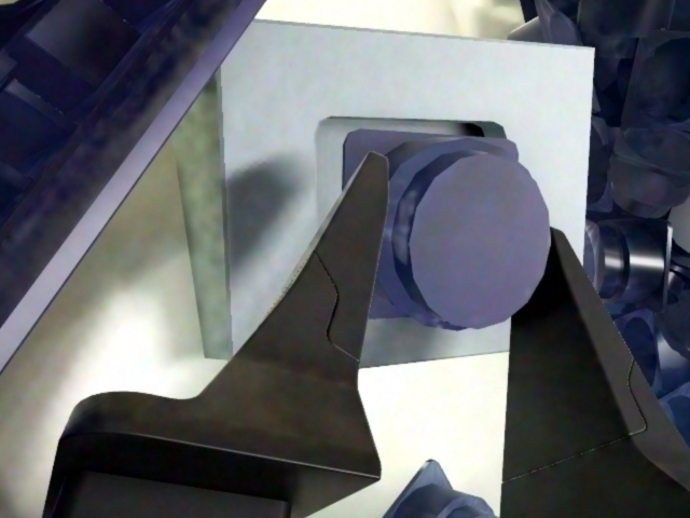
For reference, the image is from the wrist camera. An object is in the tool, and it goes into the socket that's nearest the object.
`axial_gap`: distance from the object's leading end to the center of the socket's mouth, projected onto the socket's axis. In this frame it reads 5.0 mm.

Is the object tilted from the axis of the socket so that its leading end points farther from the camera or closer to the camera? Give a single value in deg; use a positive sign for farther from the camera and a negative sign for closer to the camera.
-1
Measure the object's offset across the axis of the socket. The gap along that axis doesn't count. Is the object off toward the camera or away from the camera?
away from the camera
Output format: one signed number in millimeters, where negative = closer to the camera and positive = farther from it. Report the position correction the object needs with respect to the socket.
-2.1
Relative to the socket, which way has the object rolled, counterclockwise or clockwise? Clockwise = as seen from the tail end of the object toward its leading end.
clockwise
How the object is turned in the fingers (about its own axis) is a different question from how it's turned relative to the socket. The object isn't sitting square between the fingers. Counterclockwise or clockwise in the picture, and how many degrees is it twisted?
Counterclockwise, 19°
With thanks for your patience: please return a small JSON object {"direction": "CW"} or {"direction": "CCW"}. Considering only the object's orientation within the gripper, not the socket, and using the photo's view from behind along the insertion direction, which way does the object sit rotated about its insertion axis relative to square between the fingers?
{"direction": "CCW"}
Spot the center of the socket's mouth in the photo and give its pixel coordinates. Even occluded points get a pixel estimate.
(415,220)
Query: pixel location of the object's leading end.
(429,225)
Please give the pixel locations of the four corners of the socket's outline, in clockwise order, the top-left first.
(313,115), (507,121), (501,308), (317,324)
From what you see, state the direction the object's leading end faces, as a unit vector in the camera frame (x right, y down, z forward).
[-0.37, -0.15, 0.92]
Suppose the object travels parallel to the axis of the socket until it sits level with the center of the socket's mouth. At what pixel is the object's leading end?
(422,223)
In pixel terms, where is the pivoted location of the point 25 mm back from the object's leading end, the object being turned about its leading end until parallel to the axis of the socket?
(472,240)
